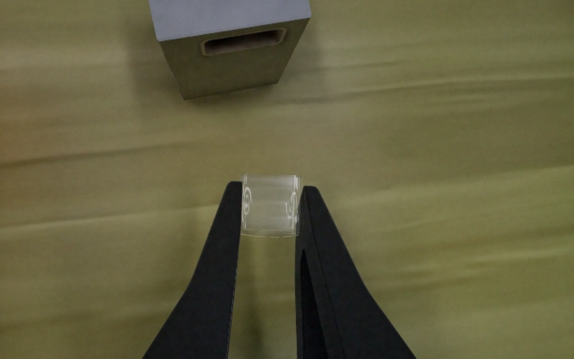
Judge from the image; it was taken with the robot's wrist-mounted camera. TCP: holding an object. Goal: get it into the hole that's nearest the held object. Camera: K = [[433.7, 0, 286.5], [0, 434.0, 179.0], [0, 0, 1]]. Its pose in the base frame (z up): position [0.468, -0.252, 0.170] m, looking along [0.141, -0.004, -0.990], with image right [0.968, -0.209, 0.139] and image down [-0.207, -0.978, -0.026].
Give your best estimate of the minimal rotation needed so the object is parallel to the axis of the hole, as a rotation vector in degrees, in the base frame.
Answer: [8, 0, 15]
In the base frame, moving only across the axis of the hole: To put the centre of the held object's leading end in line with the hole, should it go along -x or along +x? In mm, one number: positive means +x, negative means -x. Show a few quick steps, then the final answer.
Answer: Move right ≈ 0.4 mm, along [0.99, 0.00, 0.11]
Move to the far side ≈ -0.8 mm, along [0.11, 0.00, -0.99]
x: 0.4 × 0.99 + -0.8 × 0.11 = 0.3 mm
Final answer: 0.3
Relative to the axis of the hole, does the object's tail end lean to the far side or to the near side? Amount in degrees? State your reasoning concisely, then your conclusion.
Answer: If it were straight, the object would be seen about 89° from end-on
It's seen about 80° from end-on
Its tail end leans 89 - 80 = 9° to the near side, so its leading end points to the far side
Final answer: Near side, 9 degrees
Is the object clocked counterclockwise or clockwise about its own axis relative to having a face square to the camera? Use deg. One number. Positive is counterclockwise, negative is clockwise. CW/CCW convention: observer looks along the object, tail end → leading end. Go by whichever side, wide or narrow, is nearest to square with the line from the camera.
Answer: -5
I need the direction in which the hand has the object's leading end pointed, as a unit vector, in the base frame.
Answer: [0.25, 0.96, -0.14]
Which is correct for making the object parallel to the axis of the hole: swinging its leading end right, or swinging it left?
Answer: Left
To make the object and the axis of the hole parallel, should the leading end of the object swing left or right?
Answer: Left
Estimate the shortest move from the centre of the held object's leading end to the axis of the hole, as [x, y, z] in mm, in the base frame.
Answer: [0.3, 0.0, 0.9]
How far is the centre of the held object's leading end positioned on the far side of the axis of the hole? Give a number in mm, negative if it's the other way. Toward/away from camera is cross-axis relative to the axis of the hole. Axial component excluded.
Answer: 0.8
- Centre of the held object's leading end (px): (270, 176)
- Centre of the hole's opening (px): (243, 42)
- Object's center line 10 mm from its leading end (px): (269, 213)
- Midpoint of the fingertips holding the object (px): (270, 196)
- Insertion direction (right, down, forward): [-0.21, -0.98, 0.00]
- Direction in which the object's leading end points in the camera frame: [0.02, -0.99, 0.17]
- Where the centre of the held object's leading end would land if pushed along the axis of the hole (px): (242, 43)
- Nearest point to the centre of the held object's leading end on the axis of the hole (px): (272, 175)
